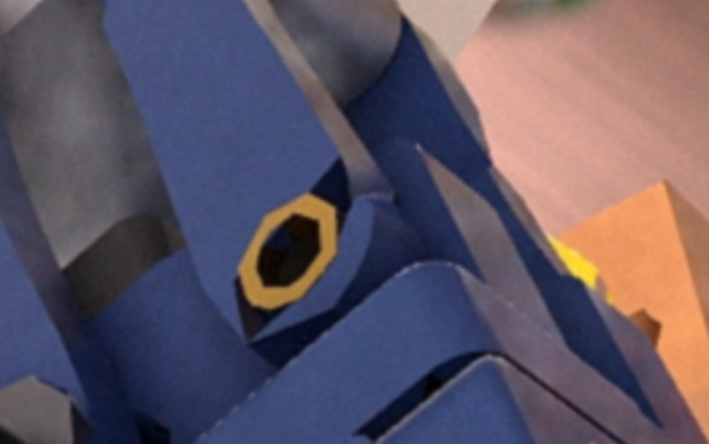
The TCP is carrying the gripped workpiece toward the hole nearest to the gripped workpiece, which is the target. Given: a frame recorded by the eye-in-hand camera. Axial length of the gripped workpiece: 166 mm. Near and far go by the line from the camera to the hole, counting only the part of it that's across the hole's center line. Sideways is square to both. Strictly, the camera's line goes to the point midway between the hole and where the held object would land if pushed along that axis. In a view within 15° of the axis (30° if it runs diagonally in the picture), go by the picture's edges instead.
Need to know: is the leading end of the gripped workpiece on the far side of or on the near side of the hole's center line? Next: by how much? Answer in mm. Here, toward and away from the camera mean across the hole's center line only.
far side, 5.8 mm

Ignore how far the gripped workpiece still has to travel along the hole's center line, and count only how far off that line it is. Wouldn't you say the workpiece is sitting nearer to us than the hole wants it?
No

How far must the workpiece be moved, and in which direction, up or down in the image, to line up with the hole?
1.8 mm down

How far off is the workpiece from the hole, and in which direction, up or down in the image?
1.8 mm up

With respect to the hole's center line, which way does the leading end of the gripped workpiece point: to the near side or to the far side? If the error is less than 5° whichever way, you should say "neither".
far side

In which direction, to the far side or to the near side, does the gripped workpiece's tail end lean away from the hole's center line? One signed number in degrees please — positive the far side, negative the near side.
-9

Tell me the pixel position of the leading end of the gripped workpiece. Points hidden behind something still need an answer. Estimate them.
x=610, y=300

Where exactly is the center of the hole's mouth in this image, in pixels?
x=635, y=337

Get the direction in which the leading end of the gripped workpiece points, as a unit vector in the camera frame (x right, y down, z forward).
[0.48, 0.26, 0.84]

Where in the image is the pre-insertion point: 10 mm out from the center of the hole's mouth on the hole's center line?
x=603, y=311

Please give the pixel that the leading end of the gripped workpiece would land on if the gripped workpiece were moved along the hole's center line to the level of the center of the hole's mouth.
x=619, y=309
